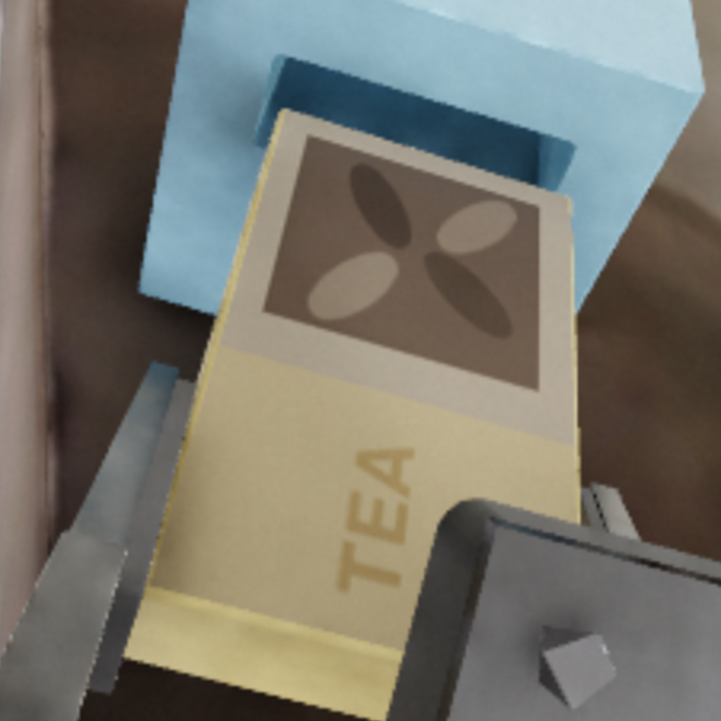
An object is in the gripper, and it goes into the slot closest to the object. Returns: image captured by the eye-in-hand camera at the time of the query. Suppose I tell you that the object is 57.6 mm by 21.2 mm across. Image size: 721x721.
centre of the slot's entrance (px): (411, 144)
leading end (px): (412, 187)
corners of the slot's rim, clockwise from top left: (274, 52), (580, 144), (537, 230), (252, 145)
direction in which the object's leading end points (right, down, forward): [0.12, -0.65, 0.75]
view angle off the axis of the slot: 39°
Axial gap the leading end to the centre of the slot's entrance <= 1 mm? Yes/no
no
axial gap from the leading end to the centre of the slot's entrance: 7.7 mm
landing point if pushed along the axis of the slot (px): (417, 162)
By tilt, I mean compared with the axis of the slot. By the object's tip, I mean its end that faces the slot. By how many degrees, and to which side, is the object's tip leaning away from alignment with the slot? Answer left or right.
2 degrees, left
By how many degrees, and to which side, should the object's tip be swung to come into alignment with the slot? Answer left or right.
2 degrees, right
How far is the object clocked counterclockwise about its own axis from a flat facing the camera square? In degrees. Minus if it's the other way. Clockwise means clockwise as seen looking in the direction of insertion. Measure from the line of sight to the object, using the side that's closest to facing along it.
-13
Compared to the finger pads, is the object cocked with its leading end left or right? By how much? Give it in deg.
right, 1°
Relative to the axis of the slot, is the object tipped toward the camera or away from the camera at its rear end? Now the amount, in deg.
away, 3°
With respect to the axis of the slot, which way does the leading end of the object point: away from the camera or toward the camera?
toward
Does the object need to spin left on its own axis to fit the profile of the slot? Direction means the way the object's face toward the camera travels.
yes
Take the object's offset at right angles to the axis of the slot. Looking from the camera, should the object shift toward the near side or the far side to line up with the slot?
Near side
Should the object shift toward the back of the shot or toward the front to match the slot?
Toward the front
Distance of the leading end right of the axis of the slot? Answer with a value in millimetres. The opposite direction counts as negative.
1.8
